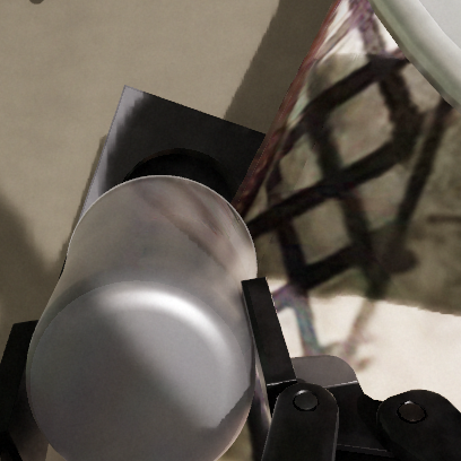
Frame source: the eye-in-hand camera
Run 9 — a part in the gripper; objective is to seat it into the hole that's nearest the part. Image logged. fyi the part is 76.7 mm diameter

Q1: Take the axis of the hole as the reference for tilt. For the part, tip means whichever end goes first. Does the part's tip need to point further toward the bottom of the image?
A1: Yes
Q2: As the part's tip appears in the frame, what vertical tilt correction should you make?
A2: Tip tilted down
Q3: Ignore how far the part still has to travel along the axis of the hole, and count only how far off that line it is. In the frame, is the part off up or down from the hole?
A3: down
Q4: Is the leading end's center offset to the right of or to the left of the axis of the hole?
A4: Left
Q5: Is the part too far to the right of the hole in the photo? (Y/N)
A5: N
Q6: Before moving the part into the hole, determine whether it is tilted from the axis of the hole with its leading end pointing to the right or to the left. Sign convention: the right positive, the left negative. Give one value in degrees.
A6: 5
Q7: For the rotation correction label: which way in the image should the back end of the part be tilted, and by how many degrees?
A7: Right, 5°
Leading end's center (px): (161, 269)
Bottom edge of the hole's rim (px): (179, 279)
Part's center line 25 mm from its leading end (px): (158, 286)
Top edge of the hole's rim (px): (179, 148)
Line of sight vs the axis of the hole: 4°
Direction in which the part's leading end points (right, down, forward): [0.01, -0.14, 0.99]
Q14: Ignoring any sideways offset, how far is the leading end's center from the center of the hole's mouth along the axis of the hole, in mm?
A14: Can't tell exactly from nearly end-on: probably 98 to 134 mm. A look from the side would settle it.
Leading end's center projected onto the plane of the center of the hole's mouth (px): (152, 251)
